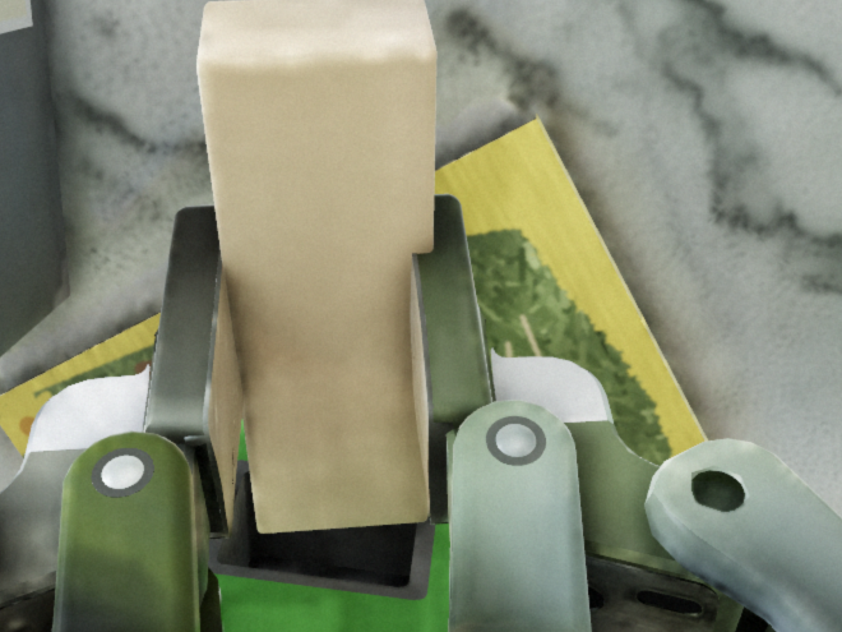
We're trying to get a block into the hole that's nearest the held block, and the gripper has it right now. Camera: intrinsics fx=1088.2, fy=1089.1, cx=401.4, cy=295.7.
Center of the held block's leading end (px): [341, 490]
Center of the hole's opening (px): [322, 525]
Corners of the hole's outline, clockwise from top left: [245, 469], [422, 491], [407, 588], [214, 562]
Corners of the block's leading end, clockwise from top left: [259, 458], [420, 447], [428, 524], [256, 536]
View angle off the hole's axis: 40 degrees
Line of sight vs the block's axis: 41 degrees
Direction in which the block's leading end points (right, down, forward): [0.03, 0.78, 0.63]
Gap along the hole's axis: 10 mm
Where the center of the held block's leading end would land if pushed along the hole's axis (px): [341, 534]
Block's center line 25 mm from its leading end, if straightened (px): [341, 365]
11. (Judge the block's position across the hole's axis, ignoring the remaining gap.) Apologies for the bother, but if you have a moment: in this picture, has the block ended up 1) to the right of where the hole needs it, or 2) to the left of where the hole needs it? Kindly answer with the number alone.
1
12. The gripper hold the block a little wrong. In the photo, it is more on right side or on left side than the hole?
Right side
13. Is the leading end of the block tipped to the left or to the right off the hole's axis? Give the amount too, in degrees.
Right, 4 degrees
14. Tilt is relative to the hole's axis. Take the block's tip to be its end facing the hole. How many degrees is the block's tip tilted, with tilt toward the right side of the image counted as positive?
4°
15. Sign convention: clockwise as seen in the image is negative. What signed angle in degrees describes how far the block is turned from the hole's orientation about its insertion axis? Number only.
12
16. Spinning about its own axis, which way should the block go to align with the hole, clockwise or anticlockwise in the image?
It should go clockwise.
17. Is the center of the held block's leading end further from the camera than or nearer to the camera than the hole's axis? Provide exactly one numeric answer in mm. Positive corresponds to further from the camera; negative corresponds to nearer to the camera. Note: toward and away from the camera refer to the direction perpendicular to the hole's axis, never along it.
-2
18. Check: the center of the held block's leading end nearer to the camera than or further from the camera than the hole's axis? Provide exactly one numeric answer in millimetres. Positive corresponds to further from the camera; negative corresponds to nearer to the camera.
-2
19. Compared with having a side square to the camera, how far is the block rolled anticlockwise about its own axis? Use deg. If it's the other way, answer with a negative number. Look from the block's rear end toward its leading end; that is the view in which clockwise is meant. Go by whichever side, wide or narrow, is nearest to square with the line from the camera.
-2
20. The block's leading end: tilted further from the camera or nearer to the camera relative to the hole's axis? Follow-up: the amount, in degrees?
Further, 1 degree
